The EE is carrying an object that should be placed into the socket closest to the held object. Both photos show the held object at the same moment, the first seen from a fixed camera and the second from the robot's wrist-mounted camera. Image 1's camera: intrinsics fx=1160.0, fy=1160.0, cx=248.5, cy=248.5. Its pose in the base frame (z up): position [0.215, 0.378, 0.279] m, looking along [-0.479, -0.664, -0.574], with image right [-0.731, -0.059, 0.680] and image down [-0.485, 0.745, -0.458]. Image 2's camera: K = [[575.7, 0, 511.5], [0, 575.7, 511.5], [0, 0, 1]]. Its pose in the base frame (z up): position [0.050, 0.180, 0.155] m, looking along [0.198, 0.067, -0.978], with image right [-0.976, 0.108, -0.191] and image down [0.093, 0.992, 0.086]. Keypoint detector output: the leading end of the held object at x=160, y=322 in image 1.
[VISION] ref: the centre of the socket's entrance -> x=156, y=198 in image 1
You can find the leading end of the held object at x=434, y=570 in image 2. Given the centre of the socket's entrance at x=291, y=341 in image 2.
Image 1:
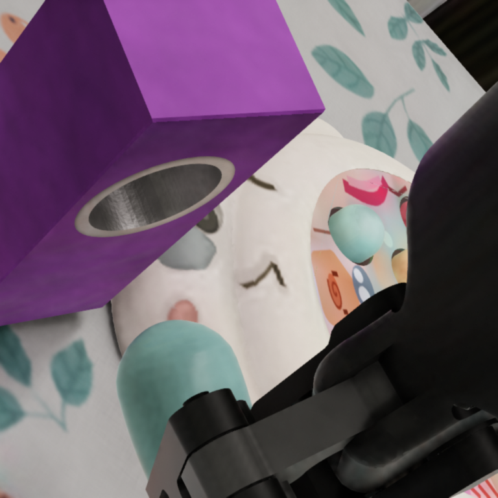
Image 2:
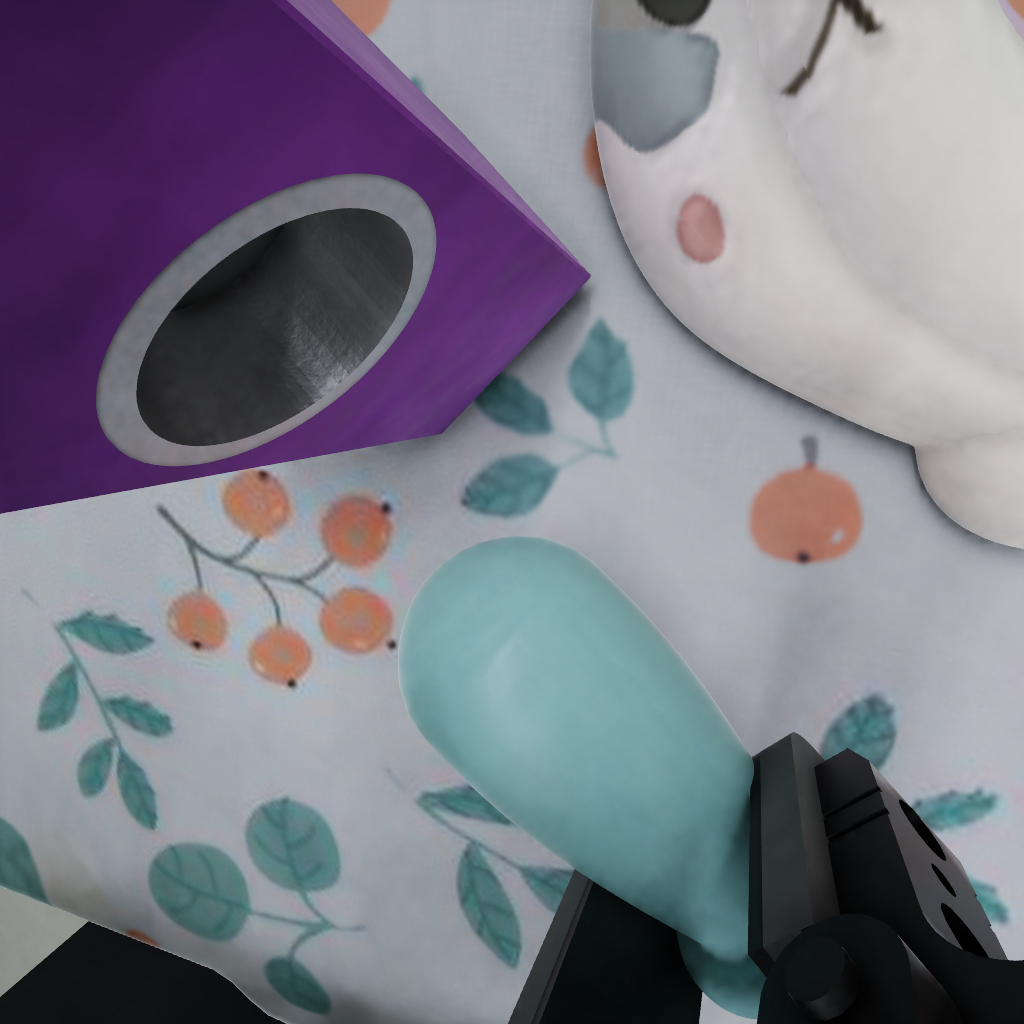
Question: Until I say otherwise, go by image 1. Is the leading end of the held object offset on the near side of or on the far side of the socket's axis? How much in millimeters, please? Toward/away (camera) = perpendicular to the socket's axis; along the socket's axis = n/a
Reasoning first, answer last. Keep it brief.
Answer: Image 1: leading end at x=160, y=322, socket at x=156, y=198
Image 2: leading end at x=434, y=570, socket at x=291, y=341
Let g be the gap along the axis, d the offset away from image 1's camera, and s the offset to the right in image 1
s ≈ -11.2 mm
In image 1 it looks 30.7 mm out along the axis: 0.94 g + 0.33 d + 0.01 s = 30.7
In image 2 it looks -5.5 mm across the axis (right is positive): 0.92 d + 0.4 s = -5.5
Solving: g = 33.2 mm, d = -1.1 mm
Final answer: 1.1 mm to the near side

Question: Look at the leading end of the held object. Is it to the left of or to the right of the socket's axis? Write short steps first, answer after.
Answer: Leading end at x=160, y=322, socket at x=156, y=198
Gap along the axis ≈ 33.0 mm
Pushed straight in, it lands at x=117, y=212
Its miss has a component of 41.4 px left
Scale that way ≈ 3.71 px/mm
Offset = 41.4 / 3.71 = 11.2 mm
Final answer: Left

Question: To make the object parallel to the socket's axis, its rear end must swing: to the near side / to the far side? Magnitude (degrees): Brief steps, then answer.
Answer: Leading end at x=160, y=322
10 mm back along its center line: x=171, y=359
If it were straight, that would be at x=173, y=357
The difference has a component of 0.9 px to the far side
At about 0.79 px/mm, that's 0.9 / 0.79 = 1.1 mm
Its rear end leans asin(1.1 / 10) = 6° that way, so its leading end points to the near side
Final answer: 6° to the near side

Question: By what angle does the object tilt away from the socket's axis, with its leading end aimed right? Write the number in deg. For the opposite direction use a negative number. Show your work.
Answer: Leading end at x=160, y=322
10 mm back along its center line: x=171, y=359
If it were straight, that would be at x=173, y=357
The difference has a component of 2.5 px left
At about 3.86 px/mm, that's 2.5 / 3.86 = 0.6 mm
Its rear end leans asin(0.6 / 10) = 3° that way, so its leading end points right
Final answer: 3
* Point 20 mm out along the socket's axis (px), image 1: x=182, y=264
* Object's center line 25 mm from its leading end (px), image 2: x=559, y=696
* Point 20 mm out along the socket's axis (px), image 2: x=393, y=460
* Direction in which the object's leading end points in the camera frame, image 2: [-0.70, -0.71, -0.05]
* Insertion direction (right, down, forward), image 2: [-0.65, -0.76, 0.06]
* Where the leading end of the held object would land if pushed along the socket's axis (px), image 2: x=284, y=393
